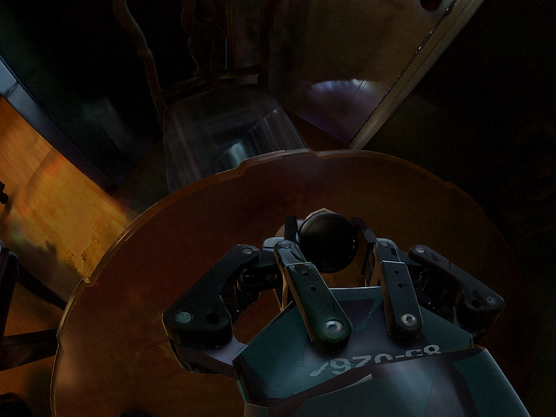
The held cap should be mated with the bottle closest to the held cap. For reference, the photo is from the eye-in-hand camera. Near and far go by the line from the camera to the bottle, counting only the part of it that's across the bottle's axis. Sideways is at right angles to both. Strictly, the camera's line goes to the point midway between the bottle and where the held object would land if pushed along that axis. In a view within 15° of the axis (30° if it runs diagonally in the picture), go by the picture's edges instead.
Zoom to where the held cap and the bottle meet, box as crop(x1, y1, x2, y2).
crop(210, 180, 360, 330)
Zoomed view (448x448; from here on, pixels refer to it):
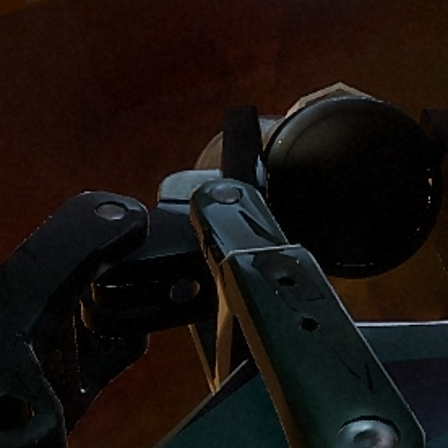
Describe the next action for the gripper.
Swing the held cap's tail end 9 deg toward the top of the picture and 14 deg away from the viewer, pivoting on its leading end. Move the held cap 7.8 mm toward the top of the picture and 17.9 mm away from the viewer. Then slide it straight on.
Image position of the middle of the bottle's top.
[343, 138]
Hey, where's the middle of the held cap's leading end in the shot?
[339, 180]
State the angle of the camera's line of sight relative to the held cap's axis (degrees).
12
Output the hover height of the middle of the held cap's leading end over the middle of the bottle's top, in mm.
28.4
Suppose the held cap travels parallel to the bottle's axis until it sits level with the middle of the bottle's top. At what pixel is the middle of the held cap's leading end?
[302, 200]
